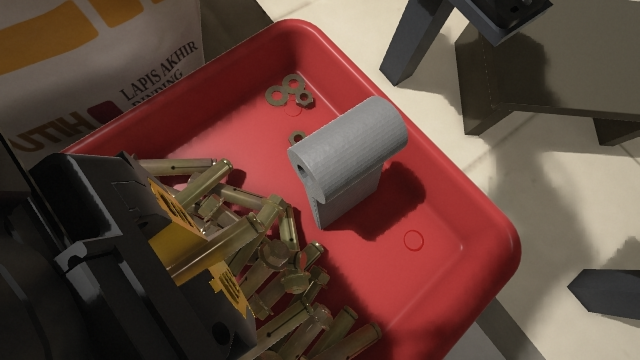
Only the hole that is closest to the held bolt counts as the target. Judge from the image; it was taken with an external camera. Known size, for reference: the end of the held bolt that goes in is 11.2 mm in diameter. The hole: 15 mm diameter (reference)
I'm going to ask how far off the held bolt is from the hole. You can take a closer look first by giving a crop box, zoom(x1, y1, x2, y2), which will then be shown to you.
zoom(180, 120, 370, 310)
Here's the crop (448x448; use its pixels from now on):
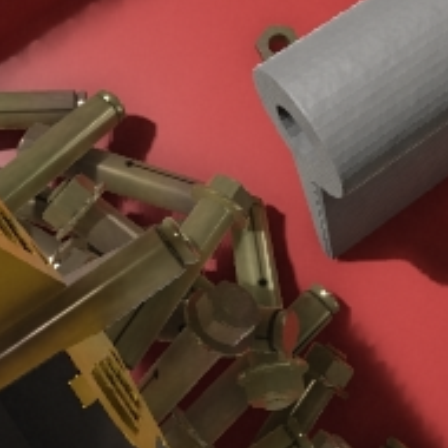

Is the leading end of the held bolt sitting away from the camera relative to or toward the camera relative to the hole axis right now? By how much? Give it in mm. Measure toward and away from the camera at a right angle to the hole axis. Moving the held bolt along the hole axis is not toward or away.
Hard to tell from this view: somewhere between 6.0 mm toward and 5.0 mm away. A closer look or another angle would help.

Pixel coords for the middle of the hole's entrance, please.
(296, 134)

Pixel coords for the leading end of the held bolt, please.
(185, 237)

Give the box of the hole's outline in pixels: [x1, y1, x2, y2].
[276, 104, 317, 163]

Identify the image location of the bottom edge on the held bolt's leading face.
(200, 258)

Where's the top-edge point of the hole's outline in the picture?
(276, 105)

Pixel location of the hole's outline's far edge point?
(291, 138)

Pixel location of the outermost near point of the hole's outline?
(302, 129)

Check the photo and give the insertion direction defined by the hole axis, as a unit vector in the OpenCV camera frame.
[0.80, -0.55, 0.23]

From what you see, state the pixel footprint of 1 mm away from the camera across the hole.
0.9

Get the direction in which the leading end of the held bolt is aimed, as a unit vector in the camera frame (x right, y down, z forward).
[0.80, -0.57, 0.21]

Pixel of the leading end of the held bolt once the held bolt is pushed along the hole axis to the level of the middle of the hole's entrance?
(307, 154)

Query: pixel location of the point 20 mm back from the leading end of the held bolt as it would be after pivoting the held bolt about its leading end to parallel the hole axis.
(99, 295)

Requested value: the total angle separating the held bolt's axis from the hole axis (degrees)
2
